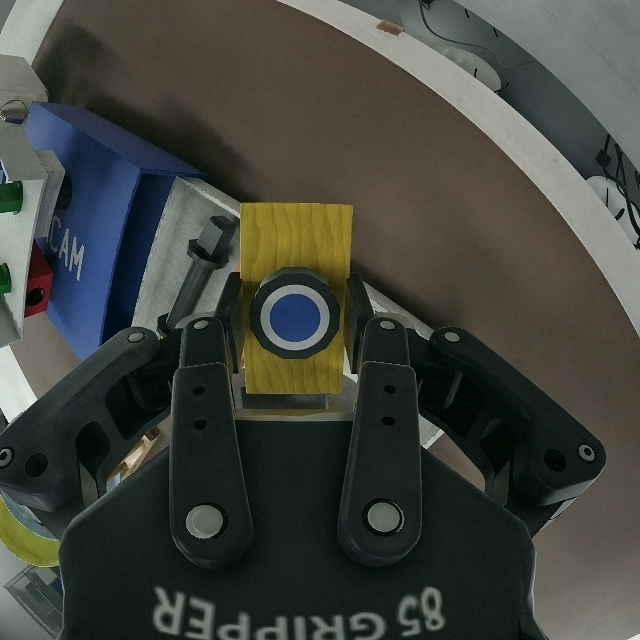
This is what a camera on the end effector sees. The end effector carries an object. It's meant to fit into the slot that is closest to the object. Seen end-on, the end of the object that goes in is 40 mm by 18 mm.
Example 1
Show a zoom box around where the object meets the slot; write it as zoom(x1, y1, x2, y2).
zoom(140, 120, 500, 480)
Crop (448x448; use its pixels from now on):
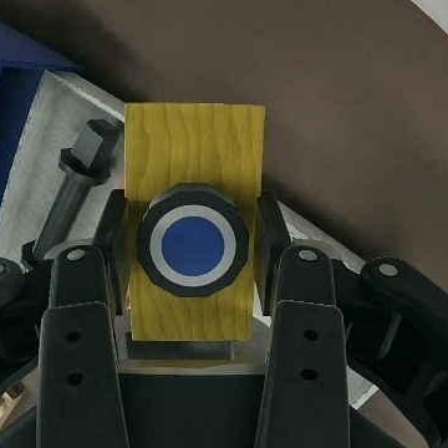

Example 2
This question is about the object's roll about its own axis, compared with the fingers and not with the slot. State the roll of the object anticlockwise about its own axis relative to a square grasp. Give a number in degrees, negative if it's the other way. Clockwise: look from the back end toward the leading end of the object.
+1

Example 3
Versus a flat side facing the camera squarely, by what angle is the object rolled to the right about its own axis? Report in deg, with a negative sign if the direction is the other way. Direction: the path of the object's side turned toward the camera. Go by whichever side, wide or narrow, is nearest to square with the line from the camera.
+1

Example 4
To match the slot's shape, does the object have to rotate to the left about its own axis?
yes

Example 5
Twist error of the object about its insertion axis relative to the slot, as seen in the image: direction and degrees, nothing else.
counterclockwise 3°

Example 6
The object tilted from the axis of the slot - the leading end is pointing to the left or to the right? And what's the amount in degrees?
left, 1°

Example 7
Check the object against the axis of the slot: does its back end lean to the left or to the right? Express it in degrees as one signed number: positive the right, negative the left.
+1

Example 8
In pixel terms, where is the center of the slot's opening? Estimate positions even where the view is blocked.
(175, 345)

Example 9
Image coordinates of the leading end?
(191, 328)

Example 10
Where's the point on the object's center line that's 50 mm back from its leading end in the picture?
(192, 187)

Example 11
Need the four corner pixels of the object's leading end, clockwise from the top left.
(137, 315), (244, 315), (250, 340), (132, 341)

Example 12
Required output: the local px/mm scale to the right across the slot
2.8

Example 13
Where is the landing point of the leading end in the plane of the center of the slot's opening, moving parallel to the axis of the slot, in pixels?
(191, 342)

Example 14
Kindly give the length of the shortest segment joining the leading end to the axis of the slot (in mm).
5.9 mm
